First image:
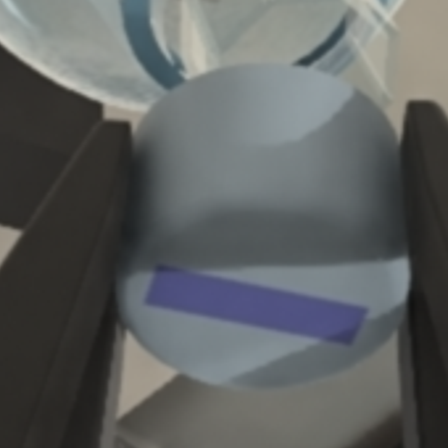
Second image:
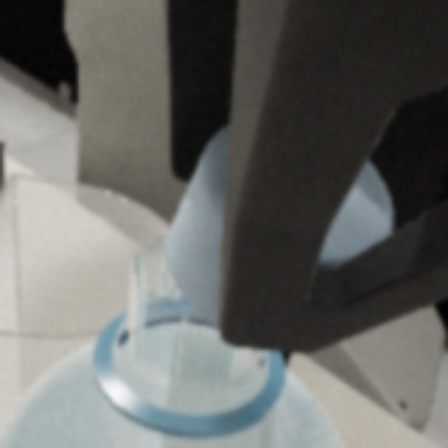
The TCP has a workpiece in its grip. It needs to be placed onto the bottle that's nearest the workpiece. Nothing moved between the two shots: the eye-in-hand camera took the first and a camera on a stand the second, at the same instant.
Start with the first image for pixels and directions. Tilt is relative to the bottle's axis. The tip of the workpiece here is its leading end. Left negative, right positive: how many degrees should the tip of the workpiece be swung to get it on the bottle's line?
-17°

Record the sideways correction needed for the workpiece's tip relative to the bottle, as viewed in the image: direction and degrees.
Left, 17°

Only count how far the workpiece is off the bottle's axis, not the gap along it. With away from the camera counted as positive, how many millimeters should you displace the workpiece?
-4.5 mm

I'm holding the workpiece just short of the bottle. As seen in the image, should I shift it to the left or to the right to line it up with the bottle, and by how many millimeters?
To the right, 7.6 mm
